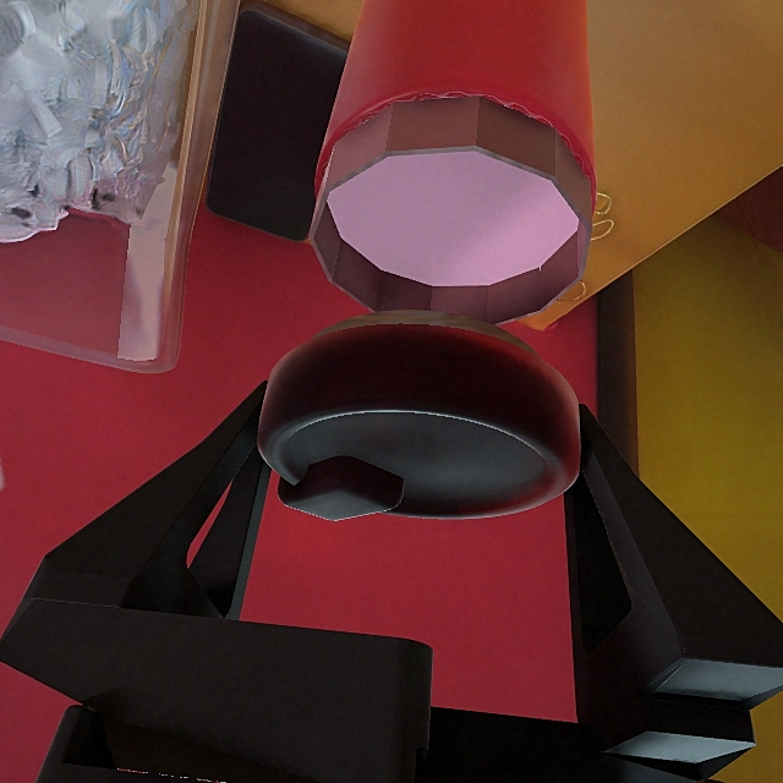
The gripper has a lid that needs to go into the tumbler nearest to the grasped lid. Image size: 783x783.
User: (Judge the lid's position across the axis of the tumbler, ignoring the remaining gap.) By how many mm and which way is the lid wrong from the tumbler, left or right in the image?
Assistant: 3.6 mm left

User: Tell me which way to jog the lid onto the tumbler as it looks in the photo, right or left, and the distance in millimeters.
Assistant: Right, 3.6 millimeters

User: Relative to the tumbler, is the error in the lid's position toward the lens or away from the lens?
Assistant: Away from the lens

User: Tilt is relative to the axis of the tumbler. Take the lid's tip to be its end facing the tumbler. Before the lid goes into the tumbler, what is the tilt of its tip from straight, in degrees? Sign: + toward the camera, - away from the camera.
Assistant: -3°

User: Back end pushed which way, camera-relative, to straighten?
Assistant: Away from the camera.
